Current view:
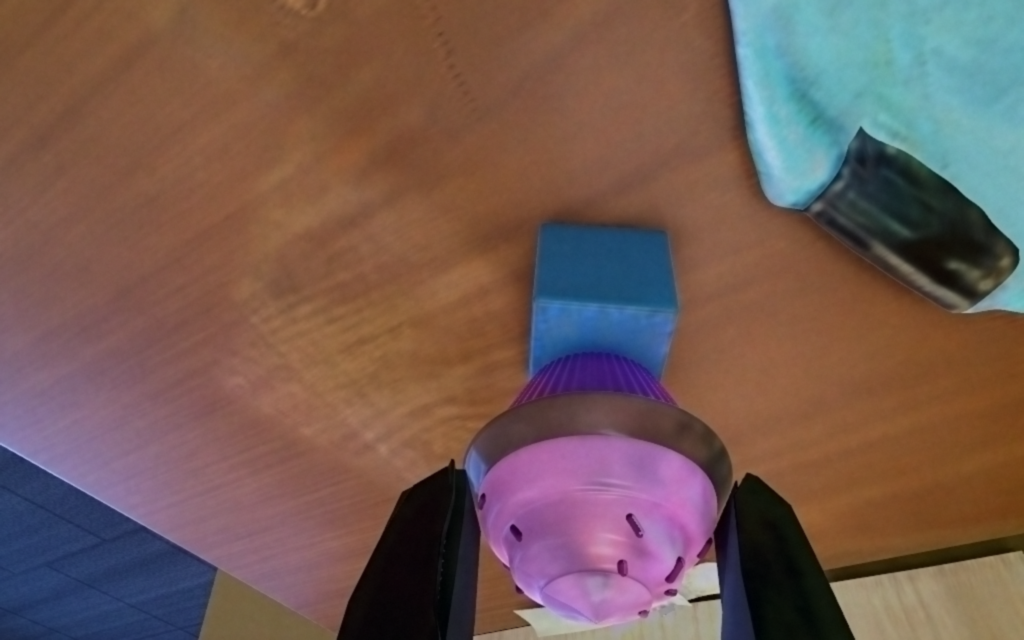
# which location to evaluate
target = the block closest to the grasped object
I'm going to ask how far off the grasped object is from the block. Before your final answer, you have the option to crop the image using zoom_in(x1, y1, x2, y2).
zoom_in(260, 60, 840, 640)
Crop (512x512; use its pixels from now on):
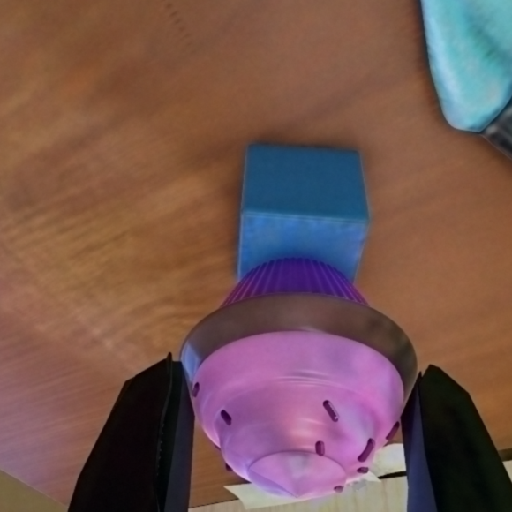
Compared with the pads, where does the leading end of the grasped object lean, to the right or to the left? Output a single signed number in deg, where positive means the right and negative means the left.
-1
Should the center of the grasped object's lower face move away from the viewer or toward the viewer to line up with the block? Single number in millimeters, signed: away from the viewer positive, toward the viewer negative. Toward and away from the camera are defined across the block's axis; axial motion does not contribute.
3.9
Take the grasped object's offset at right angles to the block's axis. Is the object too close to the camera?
Yes.
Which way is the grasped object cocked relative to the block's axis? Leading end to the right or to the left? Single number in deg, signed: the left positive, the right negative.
0
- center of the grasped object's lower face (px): (293, 294)
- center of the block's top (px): (292, 298)
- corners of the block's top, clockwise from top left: (240, 211), (372, 220), (333, 366), (232, 358)
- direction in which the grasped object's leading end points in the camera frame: [0.08, -0.67, 0.74]
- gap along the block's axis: 1.9 mm
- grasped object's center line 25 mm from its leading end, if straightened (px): (294, 377)
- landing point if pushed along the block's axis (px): (293, 289)
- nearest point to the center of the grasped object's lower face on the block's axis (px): (292, 304)
